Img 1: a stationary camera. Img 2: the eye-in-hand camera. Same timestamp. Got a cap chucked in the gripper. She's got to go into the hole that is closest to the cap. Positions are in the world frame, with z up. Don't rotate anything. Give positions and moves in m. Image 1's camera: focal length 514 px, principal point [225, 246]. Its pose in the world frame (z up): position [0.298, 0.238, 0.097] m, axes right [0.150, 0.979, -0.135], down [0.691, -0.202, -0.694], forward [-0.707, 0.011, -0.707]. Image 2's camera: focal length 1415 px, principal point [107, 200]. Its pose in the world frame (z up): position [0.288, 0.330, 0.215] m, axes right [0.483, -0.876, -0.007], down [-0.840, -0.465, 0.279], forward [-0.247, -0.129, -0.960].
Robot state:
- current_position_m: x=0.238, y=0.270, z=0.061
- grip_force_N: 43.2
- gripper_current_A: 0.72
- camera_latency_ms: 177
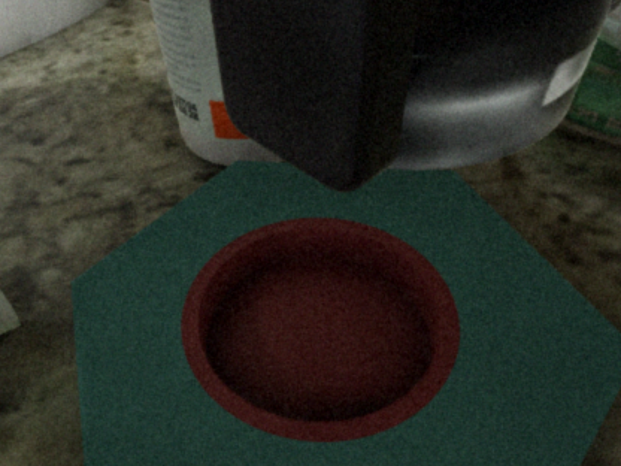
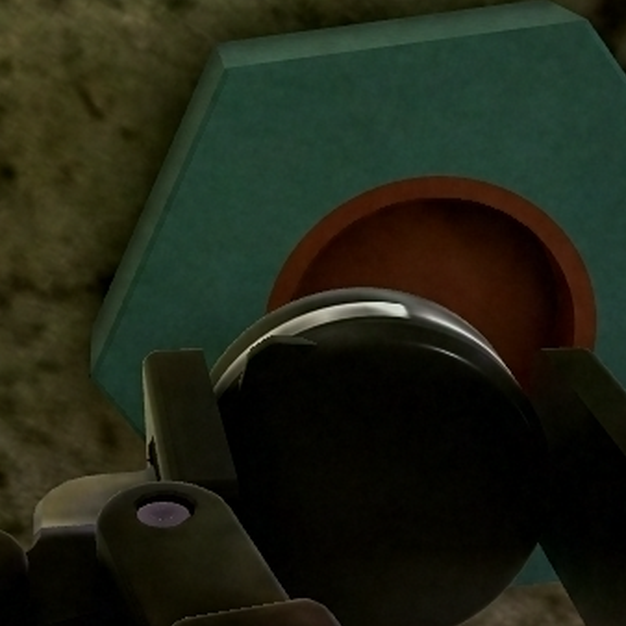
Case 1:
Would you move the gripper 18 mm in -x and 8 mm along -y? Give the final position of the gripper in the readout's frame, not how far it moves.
x=0.220, y=0.262, z=0.061

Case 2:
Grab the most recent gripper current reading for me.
0.72 A
